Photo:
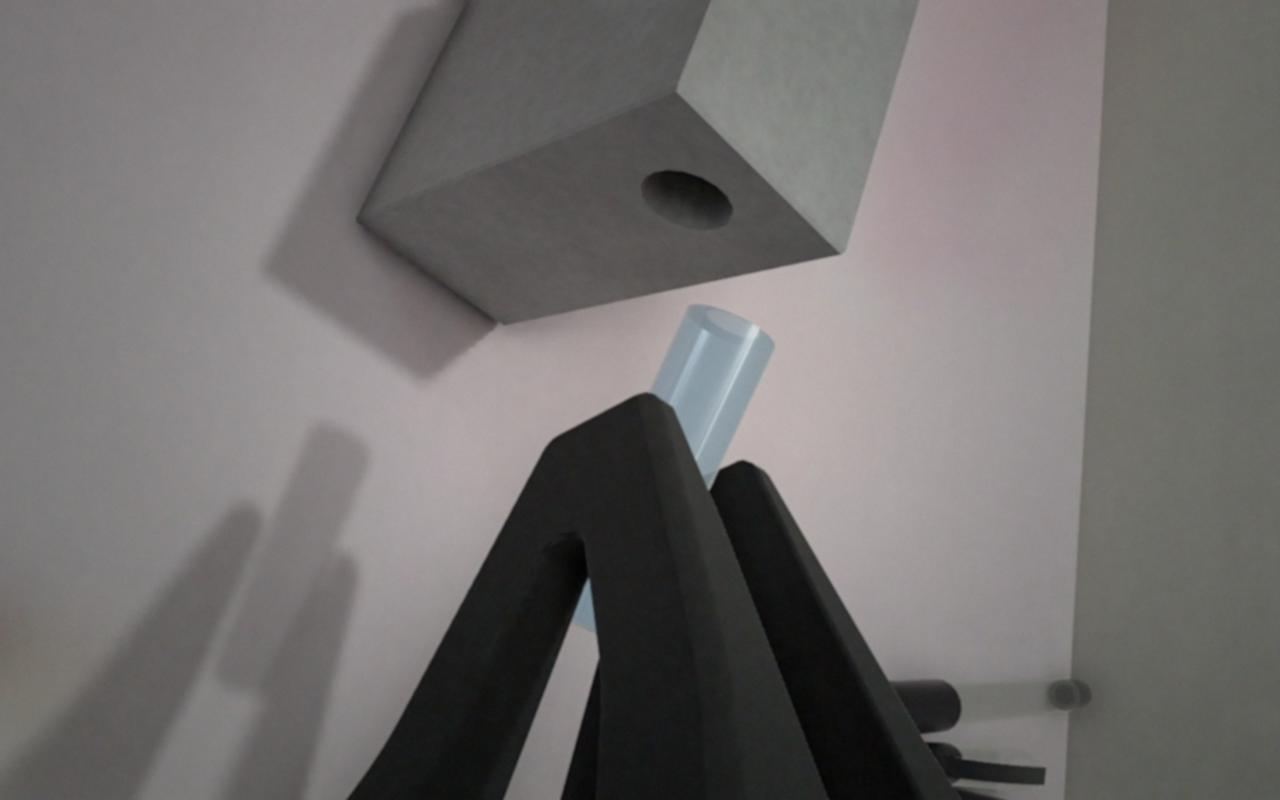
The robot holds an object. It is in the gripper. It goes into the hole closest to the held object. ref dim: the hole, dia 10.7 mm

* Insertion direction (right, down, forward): [0.31, -0.87, 0.37]
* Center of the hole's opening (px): [686, 201]
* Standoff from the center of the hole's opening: 14 mm
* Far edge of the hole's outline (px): [679, 225]
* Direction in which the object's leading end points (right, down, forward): [0.42, -0.89, 0.20]
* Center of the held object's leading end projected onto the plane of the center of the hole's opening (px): [768, 216]
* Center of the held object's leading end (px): [732, 324]
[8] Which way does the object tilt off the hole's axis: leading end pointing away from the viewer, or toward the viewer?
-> Toward
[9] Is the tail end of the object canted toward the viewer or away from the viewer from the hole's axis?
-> Away
